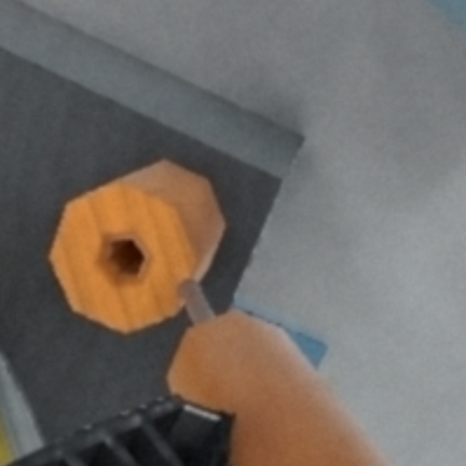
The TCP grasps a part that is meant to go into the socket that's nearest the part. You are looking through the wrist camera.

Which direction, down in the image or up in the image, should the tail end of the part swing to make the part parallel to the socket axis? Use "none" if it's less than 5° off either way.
none
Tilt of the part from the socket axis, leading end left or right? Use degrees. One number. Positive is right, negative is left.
-14
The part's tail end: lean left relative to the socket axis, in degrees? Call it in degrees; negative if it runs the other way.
-14
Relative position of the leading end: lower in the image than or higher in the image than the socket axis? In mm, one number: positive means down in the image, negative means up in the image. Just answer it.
3.8
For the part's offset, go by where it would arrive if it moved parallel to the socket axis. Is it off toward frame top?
No
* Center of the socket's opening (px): (123, 259)
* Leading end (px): (187, 288)
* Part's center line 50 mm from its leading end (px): (235, 378)
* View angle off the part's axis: 13°
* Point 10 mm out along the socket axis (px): (110, 270)
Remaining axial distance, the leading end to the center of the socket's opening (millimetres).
Can't tell exactly when looking along the axis: probably 0 to 9 mm. A look from the side would help.
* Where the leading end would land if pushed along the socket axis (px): (190, 284)
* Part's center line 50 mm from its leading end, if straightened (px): (127, 373)
